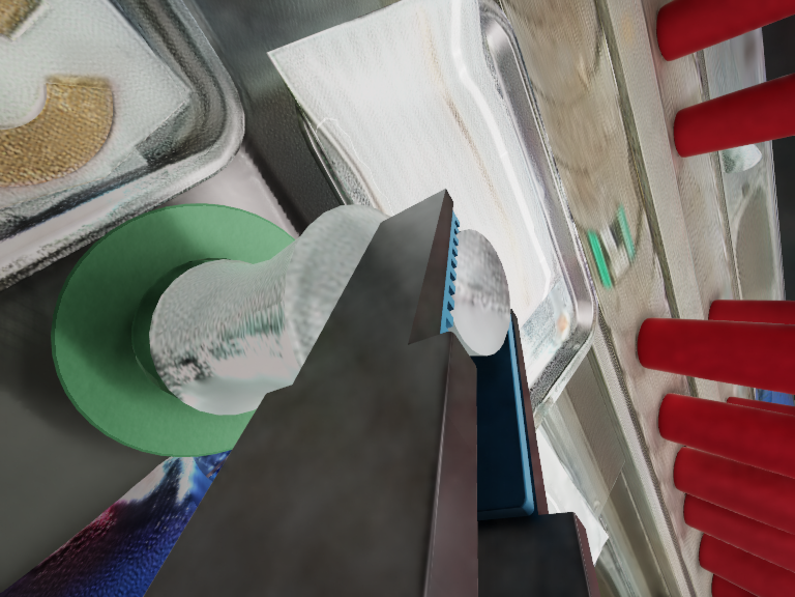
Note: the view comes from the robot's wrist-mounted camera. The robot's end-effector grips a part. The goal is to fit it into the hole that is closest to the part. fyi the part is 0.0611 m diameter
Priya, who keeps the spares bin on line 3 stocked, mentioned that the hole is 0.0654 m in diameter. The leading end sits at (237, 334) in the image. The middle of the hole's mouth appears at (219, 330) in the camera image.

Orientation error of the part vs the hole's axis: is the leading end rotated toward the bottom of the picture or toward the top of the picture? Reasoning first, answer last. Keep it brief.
Leading end at (237, 334)
50 mm back along its center line: (312, 321)
If it were straight, that would be at (282, 353)
The difference has a component of 28.5 px toward the top of the picture
At about 3.28 px/mm, that's 28.5 / 3.28 = 8.7 mm
Its rear end leans asin(8.7 / 50) = 10° that way, so its leading end points toward the bottom of the picture
Answer: down
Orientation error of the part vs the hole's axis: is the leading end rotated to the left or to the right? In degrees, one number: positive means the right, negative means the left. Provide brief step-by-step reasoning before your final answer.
Leading end at (237, 334)
50 mm back along its center line: (312, 321)
If it were straight, that would be at (282, 353)
The difference has a component of 33.0 px to the right
At about 3.17 px/mm, that's 33.0 / 3.17 = 10.4 mm
Its rear end leans asin(10.4 / 50) = 12° that way, so its leading end points to the left
Answer: -12
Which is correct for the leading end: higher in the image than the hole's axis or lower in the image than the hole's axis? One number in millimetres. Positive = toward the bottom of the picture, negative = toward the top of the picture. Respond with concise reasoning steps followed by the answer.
Leading end at (237, 334), hole at (219, 330)
Gap along the axis ≈ 27.2 mm
Pushed straight in, it lands at (222, 328)
Its miss has a component of 1.7 px toward the top of the picture
Scale that way ≈ 2.18 px/mm
Offset = 1.7 / 2.18 = 0.8 mm
Answer: -0.8
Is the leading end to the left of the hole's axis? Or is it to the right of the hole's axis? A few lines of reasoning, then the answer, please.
Leading end at (237, 334), hole at (219, 330)
Gap along the axis ≈ 27.2 mm
Pushed straight in, it lands at (222, 328)
Its miss has a component of 3.2 px to the right
Scale that way ≈ 2.37 px/mm
Offset = 3.2 / 2.37 = 1.4 mm
Answer: right
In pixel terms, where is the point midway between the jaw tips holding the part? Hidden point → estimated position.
(452, 275)
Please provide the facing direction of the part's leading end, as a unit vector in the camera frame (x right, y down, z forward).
[-0.74, 0.15, 0.65]
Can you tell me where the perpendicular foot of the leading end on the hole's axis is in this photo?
(234, 337)
